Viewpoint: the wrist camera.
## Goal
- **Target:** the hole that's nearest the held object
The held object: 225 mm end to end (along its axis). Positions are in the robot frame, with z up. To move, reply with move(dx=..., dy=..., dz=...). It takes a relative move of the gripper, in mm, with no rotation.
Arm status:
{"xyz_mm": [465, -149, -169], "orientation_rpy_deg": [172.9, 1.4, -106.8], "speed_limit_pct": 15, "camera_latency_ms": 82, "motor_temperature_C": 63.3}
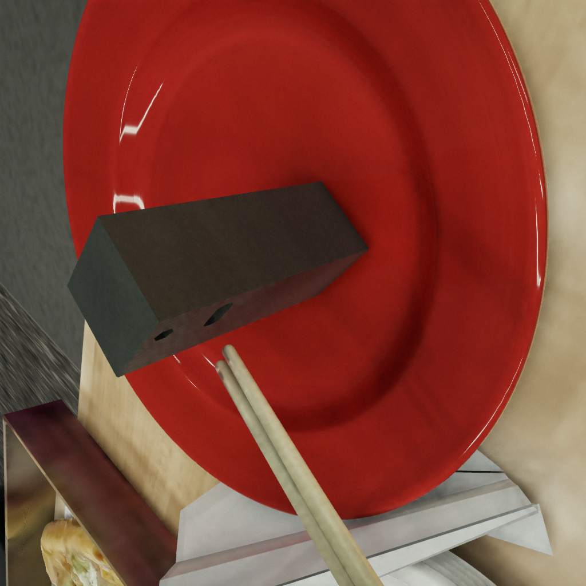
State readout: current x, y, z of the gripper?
[465, -149, -169]
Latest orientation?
[172.9, 1.4, -106.8]
